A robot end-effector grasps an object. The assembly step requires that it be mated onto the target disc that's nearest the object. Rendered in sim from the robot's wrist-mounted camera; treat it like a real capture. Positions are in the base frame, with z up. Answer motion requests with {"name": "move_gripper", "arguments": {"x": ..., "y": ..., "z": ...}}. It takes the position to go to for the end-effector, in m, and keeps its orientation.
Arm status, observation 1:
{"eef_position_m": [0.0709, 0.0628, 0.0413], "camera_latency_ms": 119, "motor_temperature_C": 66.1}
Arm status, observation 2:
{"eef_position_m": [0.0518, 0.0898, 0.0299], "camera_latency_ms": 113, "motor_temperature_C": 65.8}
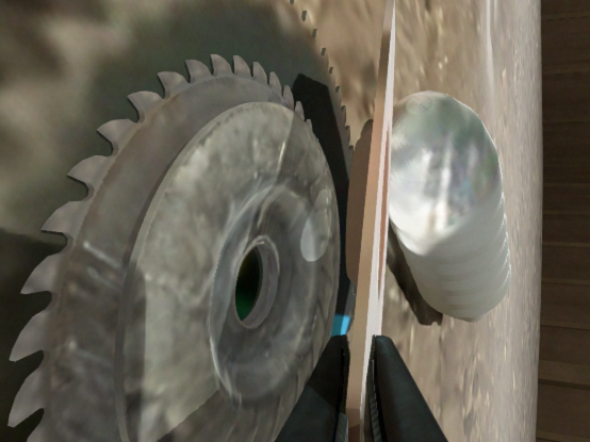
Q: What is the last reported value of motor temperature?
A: 65.8 C

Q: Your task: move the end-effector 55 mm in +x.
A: {"name": "move_gripper", "arguments": {"x": 0.1068, "y": 0.0898, "z": 0.0299}}

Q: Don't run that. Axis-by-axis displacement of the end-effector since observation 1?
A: [-0.0191, 0.0270, -0.0114]
